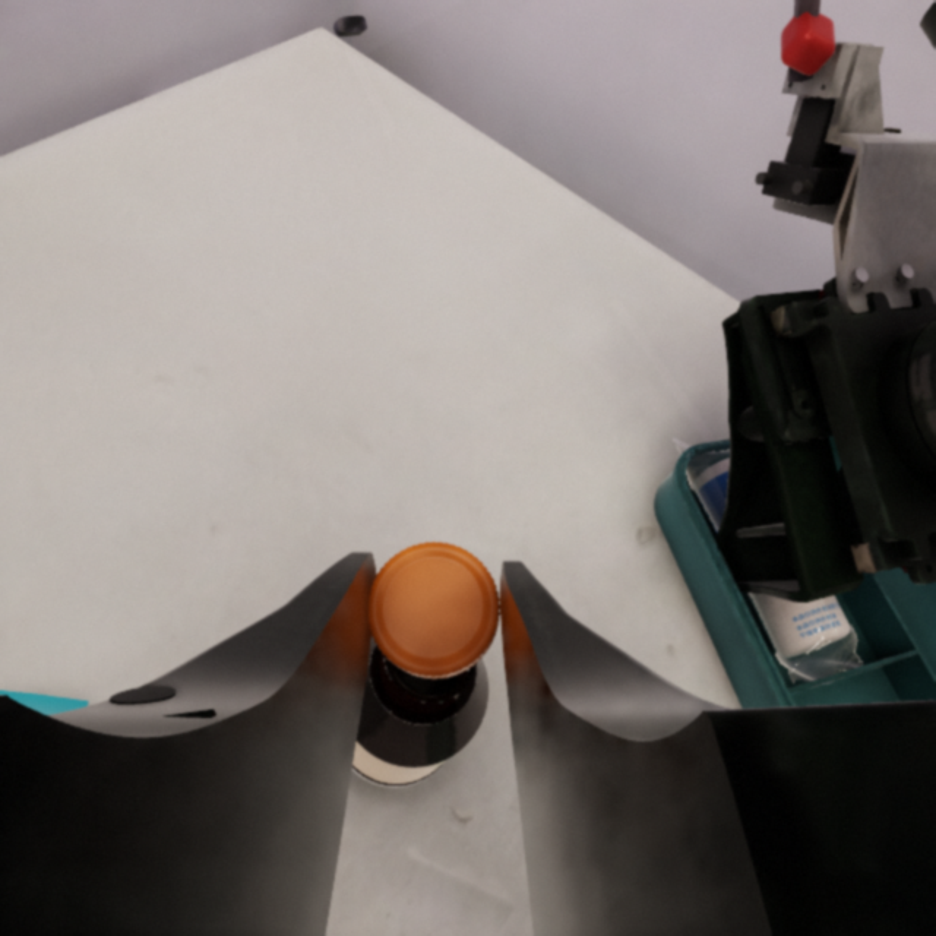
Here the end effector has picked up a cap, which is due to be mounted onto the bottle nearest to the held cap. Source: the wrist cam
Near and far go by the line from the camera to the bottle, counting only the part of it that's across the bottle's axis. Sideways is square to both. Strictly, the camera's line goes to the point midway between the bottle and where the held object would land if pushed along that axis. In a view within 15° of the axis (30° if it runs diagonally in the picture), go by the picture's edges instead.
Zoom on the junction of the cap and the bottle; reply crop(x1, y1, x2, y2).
crop(320, 500, 570, 750)
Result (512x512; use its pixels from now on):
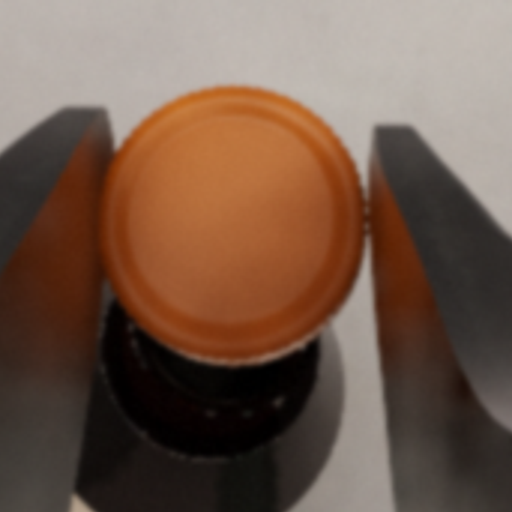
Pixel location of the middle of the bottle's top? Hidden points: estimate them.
(228, 313)
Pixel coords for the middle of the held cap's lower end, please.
(237, 232)
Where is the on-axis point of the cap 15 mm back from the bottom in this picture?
(231, 219)
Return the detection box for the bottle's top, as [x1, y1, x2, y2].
[132, 221, 322, 412]
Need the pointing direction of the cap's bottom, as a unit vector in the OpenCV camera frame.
[-0.01, 0.30, 0.96]
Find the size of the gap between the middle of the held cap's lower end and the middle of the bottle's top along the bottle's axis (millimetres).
19 mm
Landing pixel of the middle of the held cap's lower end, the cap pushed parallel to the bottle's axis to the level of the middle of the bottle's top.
(215, 279)
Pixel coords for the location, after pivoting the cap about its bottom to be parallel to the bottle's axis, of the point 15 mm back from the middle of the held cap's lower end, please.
(258, 186)
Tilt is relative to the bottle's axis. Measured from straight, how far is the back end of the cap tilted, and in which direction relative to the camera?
17°, toward the camera
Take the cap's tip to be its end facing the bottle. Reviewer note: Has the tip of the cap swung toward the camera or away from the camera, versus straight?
The tip has swung 17° away from the camera.
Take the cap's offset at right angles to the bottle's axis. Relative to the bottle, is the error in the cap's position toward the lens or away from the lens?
Away from the lens
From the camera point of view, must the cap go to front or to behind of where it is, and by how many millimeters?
To front, 3 mm
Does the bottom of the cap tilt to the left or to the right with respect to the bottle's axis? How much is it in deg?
Right, 4 degrees
